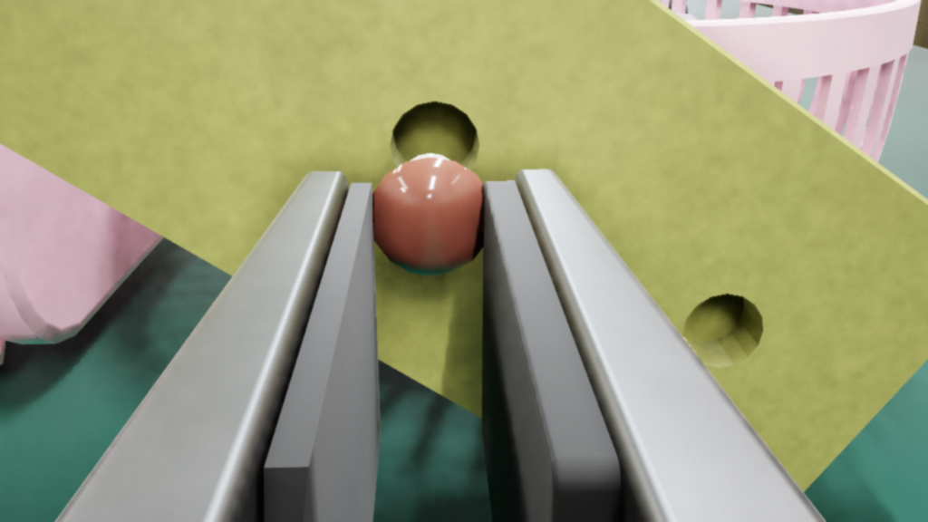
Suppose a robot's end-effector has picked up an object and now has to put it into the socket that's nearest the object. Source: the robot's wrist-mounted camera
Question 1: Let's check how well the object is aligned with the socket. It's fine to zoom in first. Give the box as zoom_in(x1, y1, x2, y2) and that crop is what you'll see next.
zoom_in(340, 70, 550, 280)
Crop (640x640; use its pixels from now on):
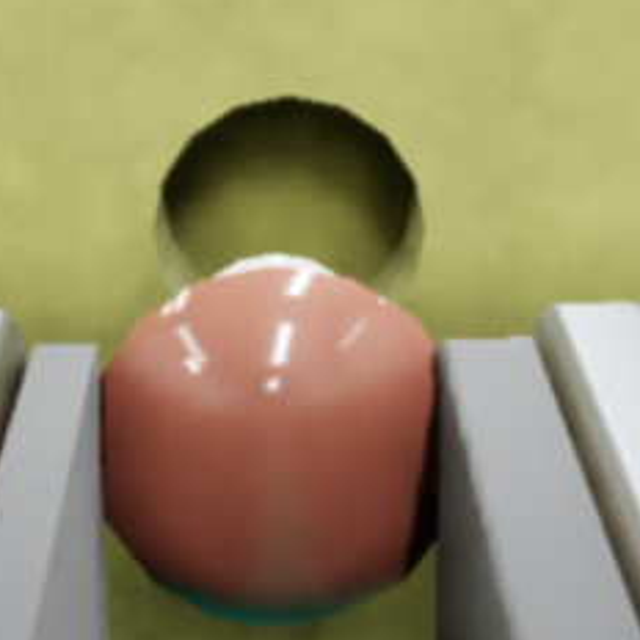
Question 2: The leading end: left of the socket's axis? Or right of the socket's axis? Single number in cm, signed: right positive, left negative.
-0.05
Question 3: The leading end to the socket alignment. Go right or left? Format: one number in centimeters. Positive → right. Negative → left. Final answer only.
0.05
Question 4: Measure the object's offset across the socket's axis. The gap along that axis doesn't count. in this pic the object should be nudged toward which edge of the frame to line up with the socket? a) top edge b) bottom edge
a
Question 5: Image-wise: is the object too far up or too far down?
Too far down
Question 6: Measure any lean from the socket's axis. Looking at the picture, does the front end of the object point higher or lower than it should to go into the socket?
higher
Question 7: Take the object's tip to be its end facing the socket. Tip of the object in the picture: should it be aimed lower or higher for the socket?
lower
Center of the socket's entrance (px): (289, 232)
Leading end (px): (276, 343)
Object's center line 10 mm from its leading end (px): (278, 459)
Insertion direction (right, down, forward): [-0.03, -0.36, 0.93]
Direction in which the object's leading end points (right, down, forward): [-0.04, -0.45, 0.89]
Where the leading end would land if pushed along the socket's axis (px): (276, 302)
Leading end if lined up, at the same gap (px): (289, 270)
